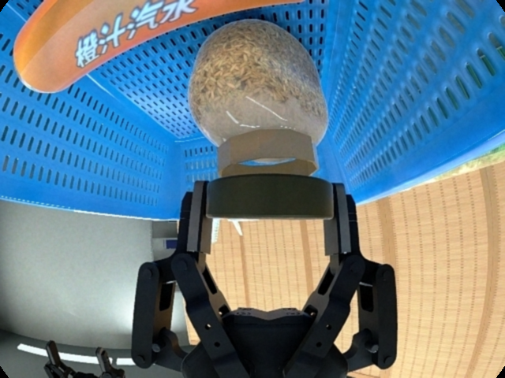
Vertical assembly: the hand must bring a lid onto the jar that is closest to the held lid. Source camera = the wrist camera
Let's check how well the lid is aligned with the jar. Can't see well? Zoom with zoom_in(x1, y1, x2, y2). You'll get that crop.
zoom_in(130, 90, 350, 310)
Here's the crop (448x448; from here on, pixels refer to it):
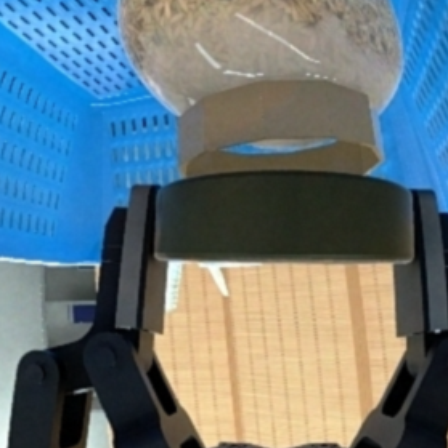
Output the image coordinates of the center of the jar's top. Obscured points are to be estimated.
(281, 170)
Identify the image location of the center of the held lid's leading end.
(284, 196)
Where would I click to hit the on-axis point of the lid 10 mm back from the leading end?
(284, 234)
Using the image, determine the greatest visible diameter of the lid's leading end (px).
254
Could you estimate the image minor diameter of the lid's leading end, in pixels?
44
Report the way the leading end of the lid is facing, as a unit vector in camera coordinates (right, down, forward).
[0.02, -0.99, 0.15]
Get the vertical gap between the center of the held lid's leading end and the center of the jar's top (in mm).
9.1
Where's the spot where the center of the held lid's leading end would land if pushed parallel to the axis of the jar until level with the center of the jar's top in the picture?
(281, 162)
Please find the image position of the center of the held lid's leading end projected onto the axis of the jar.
(284, 202)
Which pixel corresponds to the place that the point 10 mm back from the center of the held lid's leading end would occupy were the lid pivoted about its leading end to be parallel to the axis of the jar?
(287, 234)
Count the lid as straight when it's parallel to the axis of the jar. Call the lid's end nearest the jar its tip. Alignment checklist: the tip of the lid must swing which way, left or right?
left
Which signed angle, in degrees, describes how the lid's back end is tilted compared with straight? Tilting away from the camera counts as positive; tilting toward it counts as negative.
+2.1°
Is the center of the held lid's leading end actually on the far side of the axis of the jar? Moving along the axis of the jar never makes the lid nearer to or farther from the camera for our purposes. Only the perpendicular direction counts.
no
